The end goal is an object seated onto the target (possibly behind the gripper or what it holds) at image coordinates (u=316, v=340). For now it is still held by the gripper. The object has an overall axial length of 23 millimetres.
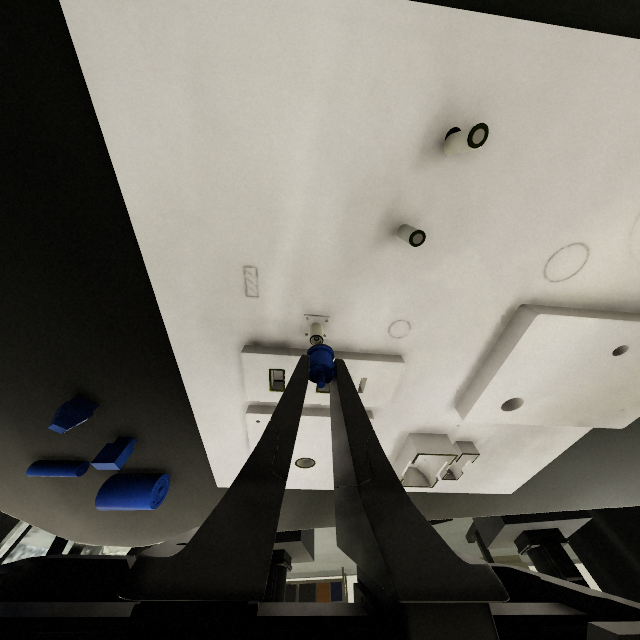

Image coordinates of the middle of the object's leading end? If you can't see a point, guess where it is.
(320, 353)
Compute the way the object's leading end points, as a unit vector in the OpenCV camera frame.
[-0.02, -0.51, 0.86]
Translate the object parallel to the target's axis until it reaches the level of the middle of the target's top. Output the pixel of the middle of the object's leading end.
(319, 336)
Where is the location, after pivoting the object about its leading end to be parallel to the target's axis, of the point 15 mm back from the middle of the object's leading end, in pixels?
(320, 373)
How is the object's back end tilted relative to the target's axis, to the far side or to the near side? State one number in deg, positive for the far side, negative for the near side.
0
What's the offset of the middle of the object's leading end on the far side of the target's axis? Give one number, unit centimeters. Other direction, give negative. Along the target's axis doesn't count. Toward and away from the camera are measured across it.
-0.33
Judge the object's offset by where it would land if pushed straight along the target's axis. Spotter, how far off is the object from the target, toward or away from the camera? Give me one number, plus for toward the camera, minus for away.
+3.3 mm
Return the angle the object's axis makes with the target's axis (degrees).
0°
